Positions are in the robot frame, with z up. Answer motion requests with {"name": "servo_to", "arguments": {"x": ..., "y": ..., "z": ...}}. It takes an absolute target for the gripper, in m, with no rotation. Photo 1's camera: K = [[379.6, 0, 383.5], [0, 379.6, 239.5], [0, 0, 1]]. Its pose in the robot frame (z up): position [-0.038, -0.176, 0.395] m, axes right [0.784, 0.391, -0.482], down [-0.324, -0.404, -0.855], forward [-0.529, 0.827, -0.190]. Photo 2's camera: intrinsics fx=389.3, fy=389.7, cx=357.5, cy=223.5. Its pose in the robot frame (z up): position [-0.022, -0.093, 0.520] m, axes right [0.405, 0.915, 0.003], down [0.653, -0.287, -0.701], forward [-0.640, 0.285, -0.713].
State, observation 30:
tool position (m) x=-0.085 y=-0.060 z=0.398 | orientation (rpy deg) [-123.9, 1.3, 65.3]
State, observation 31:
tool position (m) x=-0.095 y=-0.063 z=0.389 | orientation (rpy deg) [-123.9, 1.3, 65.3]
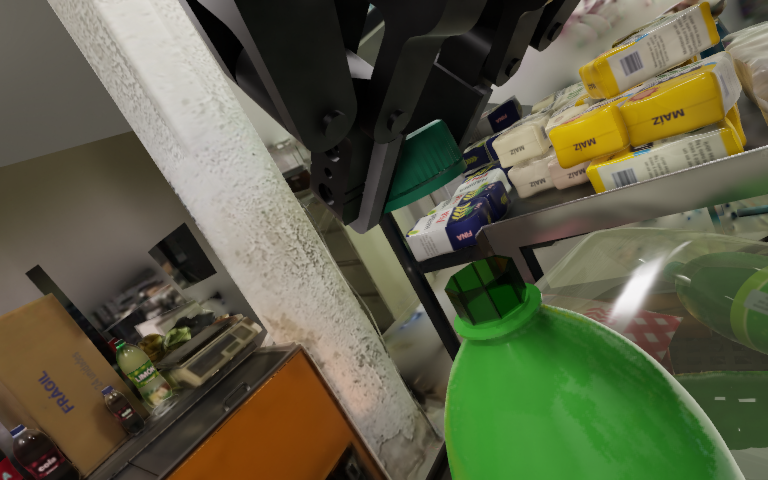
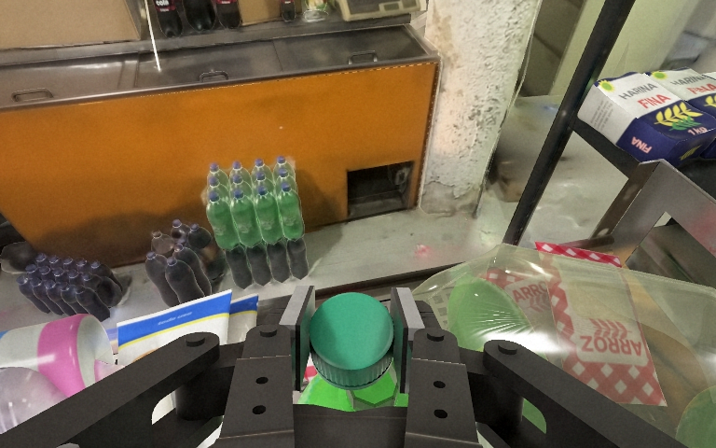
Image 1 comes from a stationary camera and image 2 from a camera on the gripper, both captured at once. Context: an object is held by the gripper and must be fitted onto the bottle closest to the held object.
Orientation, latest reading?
[-123.9, 1.3, 65.3]
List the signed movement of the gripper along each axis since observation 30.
x=-0.010 y=-0.003 z=-0.009
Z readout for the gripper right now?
0.389
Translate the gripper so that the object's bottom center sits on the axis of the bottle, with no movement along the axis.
{"name": "servo_to", "arguments": {"x": -0.095, "y": -0.053, "z": 0.389}}
